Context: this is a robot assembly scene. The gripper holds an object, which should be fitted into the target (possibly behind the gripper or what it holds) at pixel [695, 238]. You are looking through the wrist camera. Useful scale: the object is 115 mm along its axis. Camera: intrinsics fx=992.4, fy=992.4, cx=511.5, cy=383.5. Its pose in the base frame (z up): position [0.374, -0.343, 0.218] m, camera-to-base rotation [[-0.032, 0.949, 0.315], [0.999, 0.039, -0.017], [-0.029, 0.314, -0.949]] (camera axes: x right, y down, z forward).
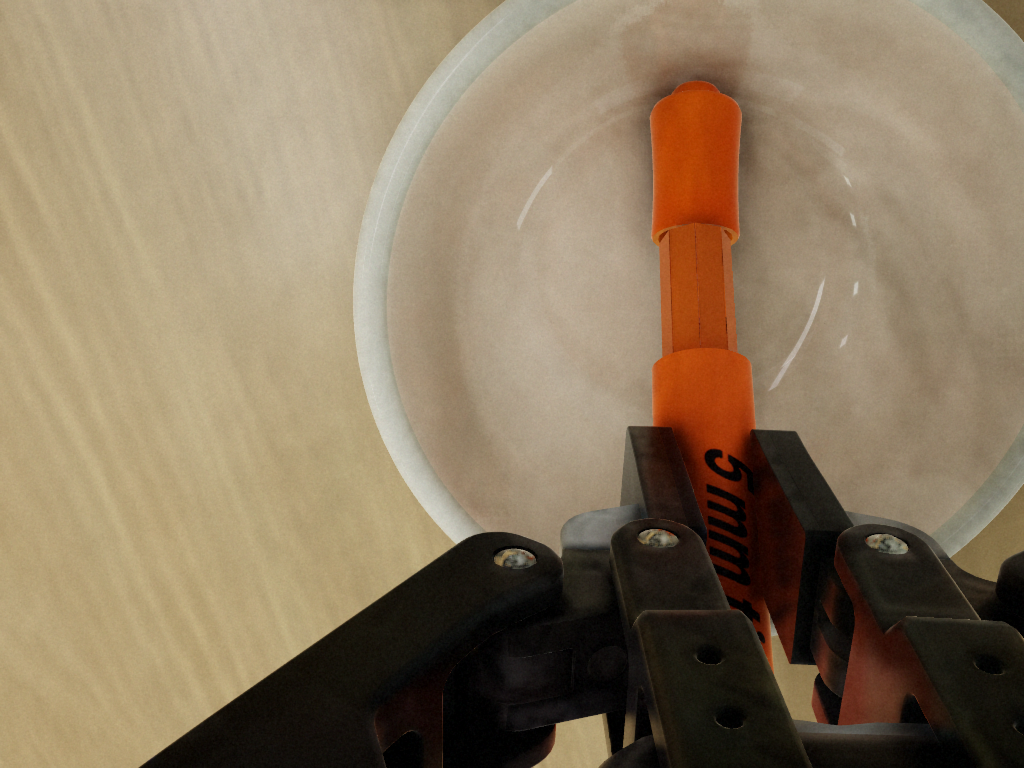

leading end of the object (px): (694, 242)
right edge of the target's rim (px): (733, 237)
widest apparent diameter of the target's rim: 74 px
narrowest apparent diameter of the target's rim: 25 px
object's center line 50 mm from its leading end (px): (706, 490)
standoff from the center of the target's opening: 4.4 mm
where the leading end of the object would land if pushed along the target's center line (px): (694, 220)
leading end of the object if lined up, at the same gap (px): (695, 259)
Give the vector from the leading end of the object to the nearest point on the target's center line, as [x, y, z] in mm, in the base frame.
[4.9, 1.8, -8.5]
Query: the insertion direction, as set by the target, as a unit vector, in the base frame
[-0.86, 0.00, -0.50]
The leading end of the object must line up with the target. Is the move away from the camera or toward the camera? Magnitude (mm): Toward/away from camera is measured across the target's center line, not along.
away, 10.0 mm
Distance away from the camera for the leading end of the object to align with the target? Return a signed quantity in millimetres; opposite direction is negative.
+10.0
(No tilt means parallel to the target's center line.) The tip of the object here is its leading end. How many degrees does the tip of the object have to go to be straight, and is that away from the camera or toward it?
12°, toward the camera
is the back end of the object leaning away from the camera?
no
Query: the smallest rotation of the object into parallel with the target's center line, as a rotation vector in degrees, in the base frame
[0, 12, 0]
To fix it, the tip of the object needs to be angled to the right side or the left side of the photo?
It needs to be angled to the right side.
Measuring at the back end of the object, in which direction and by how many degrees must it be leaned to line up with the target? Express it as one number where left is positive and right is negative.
+2°
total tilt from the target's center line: 12°
